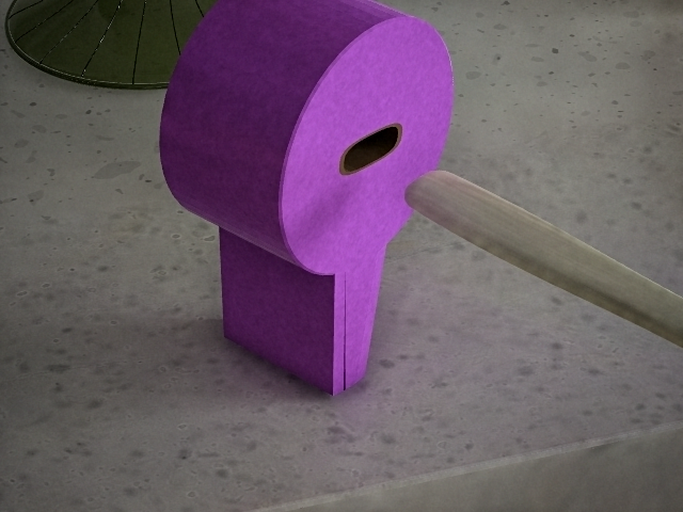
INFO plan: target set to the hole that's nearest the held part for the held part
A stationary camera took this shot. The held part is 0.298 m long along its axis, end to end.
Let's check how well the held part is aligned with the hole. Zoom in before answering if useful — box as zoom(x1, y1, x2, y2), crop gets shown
zoom(283, 0, 683, 400)
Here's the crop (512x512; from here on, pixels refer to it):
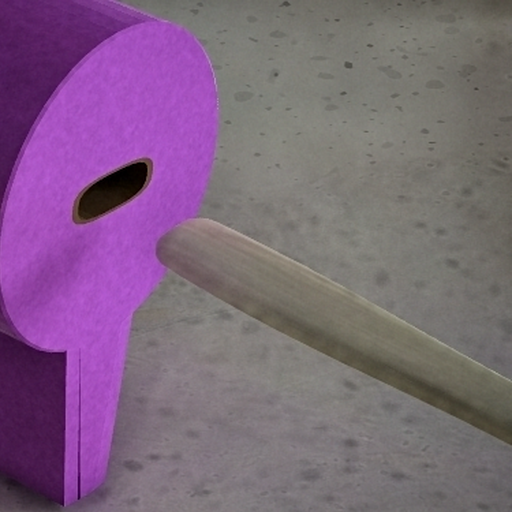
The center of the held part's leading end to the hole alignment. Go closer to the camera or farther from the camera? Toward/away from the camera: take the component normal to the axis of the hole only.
Closer
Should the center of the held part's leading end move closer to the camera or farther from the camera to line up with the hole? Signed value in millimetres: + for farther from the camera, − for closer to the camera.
-3.2
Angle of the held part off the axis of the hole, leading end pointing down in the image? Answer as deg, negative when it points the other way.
-3.5
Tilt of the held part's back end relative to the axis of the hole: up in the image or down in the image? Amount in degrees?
Down, 3.5°
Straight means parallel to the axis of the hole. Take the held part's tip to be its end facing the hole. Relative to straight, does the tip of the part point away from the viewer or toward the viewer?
toward
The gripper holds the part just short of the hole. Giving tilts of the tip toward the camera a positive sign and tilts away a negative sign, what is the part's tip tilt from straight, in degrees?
+4.4°
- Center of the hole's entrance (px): (113, 190)
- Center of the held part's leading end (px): (171, 233)
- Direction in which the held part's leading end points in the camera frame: [-0.78, -0.45, 0.45]
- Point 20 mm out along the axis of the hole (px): (189, 225)
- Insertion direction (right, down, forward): [-0.77, -0.38, 0.52]
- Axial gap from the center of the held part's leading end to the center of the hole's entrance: 15.1 mm
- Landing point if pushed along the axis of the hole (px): (114, 207)
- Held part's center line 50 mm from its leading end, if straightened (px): (373, 325)
